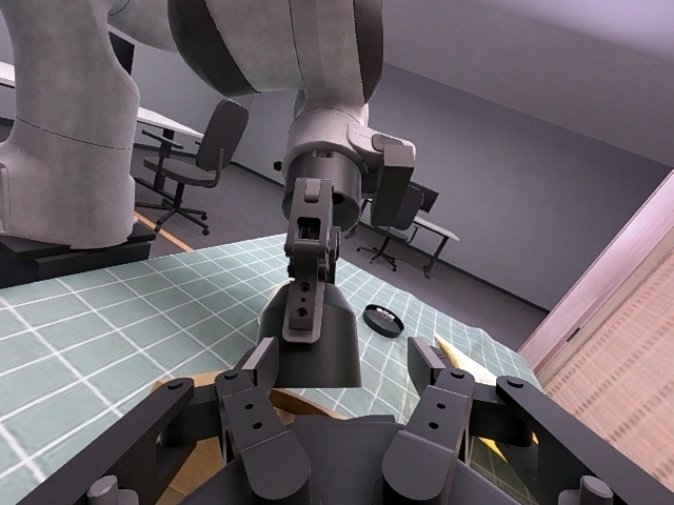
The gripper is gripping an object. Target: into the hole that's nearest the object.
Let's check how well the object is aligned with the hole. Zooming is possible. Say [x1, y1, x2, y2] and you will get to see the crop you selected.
[170, 275, 400, 505]
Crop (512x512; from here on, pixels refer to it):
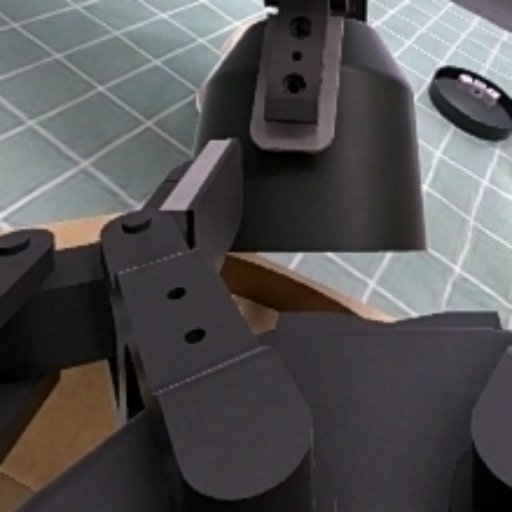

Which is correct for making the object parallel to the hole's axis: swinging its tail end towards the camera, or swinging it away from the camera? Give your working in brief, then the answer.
If it were straight, the object would be seen about 82° from end-on
It's seen about 89° from end-on
Its tail end leans 89 - 82 = 7° away from the camera, so its leading end points towards the camera
Answer: Towards

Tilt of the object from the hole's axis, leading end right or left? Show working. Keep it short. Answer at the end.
Leading end at (303, 251)
20 mm back along its center line: (306, 181)
If it were straight, that would be at (329, 186)
The difference has a component of 22.8 px left
At about 3.1 px/mm, that's 22.8 / 3.1 = 7.4 mm
Its tail end leans asin(7.4 / 20) = 22° that way, so its leading end points right
Answer: Right

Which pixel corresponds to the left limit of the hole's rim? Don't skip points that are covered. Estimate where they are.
(168, 250)

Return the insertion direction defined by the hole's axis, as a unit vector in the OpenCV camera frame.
[-0.37, 0.87, -0.33]

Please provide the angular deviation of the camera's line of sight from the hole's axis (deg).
78

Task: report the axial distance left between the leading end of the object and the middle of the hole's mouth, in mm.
15.2

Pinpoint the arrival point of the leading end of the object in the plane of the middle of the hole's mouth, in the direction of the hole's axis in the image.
(282, 303)
